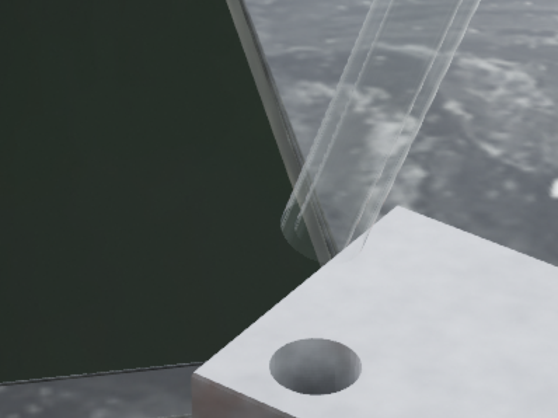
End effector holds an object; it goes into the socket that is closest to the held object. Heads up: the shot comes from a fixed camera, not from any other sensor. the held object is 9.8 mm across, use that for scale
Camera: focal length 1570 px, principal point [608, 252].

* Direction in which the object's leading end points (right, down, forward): [-0.42, 0.67, 0.61]

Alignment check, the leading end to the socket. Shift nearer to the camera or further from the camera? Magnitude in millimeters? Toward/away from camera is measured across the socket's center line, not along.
0 mm
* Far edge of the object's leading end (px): [325, 203]
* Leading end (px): [322, 232]

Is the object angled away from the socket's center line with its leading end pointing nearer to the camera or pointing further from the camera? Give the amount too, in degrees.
10° further

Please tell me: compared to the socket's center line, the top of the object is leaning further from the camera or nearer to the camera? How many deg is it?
10° nearer
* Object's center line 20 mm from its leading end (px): [378, 107]
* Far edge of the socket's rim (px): [317, 338]
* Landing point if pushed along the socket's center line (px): [316, 364]
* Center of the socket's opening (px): [315, 366]
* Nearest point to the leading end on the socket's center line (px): [321, 233]
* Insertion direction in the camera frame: [-0.14, 0.82, 0.55]
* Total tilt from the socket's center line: 19°
